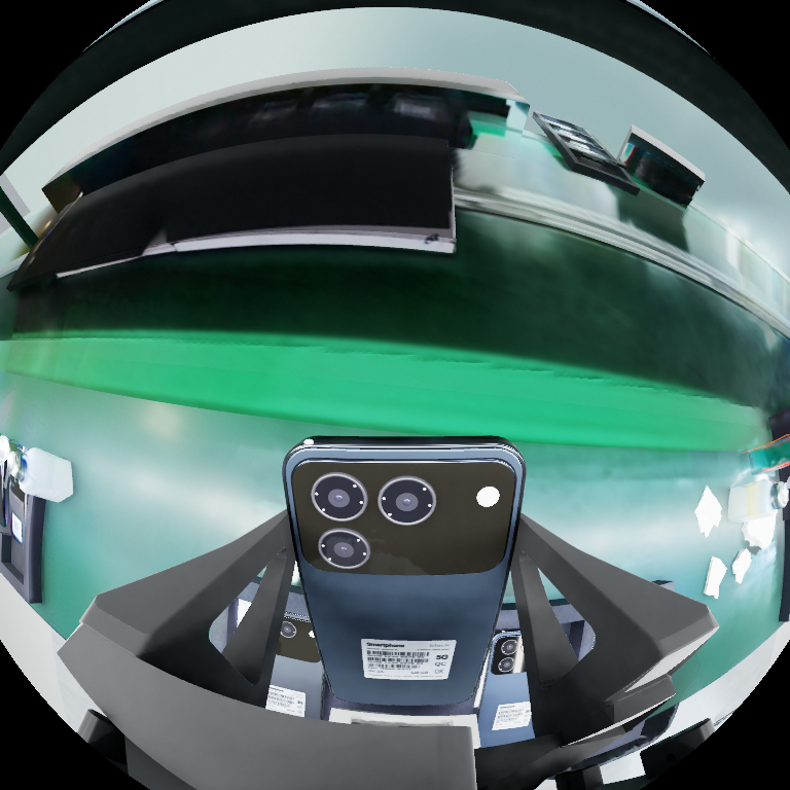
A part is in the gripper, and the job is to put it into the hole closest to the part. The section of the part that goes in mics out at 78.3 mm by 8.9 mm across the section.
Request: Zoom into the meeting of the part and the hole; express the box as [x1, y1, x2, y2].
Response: [160, 330, 620, 790]
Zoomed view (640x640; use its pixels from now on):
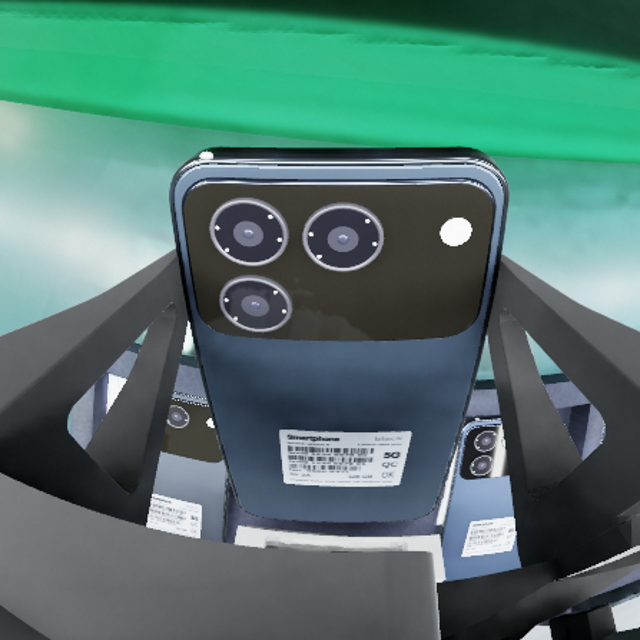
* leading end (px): (338, 515)
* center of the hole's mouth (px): (336, 549)
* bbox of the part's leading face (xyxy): [260, 504, 419, 523]
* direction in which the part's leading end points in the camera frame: [0.02, 0.99, 0.17]
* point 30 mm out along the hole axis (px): (343, 532)

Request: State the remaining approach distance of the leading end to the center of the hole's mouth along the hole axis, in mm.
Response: Unclear from this far: about 75 to 106 mm. A closer look would help.
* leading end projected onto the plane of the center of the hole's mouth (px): (319, 569)

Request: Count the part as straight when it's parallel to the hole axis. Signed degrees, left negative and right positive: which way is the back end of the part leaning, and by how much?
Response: -7°

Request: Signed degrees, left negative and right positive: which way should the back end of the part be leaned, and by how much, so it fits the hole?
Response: +7°

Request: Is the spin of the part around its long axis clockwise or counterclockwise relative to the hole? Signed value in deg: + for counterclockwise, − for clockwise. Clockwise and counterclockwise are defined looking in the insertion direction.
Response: 0

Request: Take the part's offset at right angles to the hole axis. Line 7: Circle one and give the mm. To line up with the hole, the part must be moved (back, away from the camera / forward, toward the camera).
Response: Back, away from the camera, 16 mm

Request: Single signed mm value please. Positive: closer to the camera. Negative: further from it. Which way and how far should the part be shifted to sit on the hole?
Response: -16

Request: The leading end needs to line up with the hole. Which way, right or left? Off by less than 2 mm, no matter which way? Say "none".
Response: right

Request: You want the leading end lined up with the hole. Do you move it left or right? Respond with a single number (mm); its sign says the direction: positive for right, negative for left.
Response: 5
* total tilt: 7°
